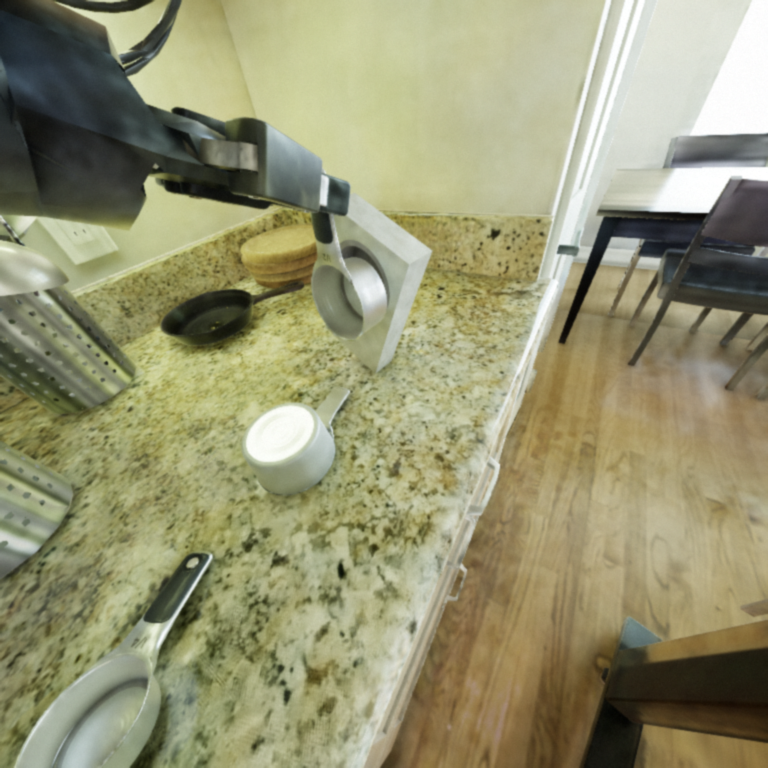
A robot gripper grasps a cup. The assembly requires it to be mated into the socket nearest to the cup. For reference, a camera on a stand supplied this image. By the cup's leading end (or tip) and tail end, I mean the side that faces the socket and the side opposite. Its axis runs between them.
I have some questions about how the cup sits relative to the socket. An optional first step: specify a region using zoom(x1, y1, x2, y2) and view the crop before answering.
zoom(330, 210, 490, 370)
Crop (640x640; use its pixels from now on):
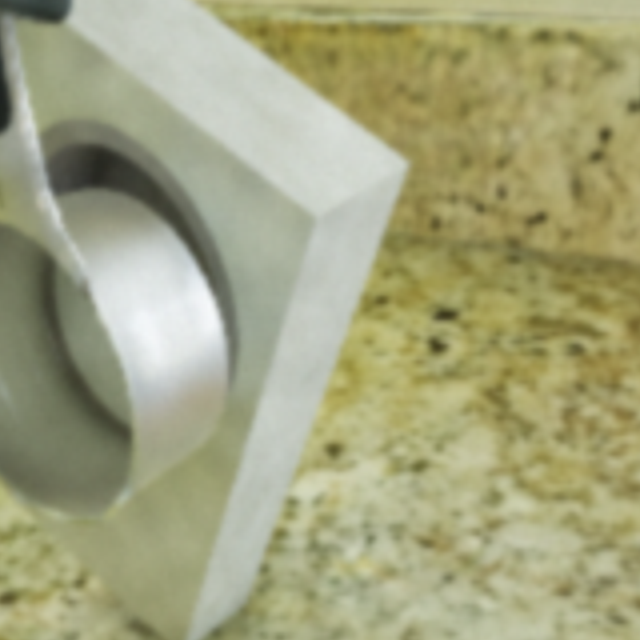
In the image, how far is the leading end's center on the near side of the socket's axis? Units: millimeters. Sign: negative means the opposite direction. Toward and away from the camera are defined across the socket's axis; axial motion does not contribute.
+18.5
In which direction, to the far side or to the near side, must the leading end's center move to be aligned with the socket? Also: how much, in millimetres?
18.5 mm to the far side
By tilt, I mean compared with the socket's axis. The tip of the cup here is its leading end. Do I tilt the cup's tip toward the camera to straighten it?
Yes.
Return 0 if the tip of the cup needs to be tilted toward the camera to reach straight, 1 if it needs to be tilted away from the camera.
0
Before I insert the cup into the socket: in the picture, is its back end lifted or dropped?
Lifted
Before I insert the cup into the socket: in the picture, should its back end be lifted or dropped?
Dropped
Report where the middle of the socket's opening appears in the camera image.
(122, 284)
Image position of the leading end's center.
(132, 328)
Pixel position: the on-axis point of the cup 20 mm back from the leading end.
(72, 356)
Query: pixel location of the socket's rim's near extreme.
(196, 239)
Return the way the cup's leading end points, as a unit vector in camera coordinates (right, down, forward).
[0.68, -0.50, 0.54]
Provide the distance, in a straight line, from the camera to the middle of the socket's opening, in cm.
32.8 cm
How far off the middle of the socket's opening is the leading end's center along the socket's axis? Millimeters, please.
16.6 mm
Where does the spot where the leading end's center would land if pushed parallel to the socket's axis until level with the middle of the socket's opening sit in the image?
(179, 301)
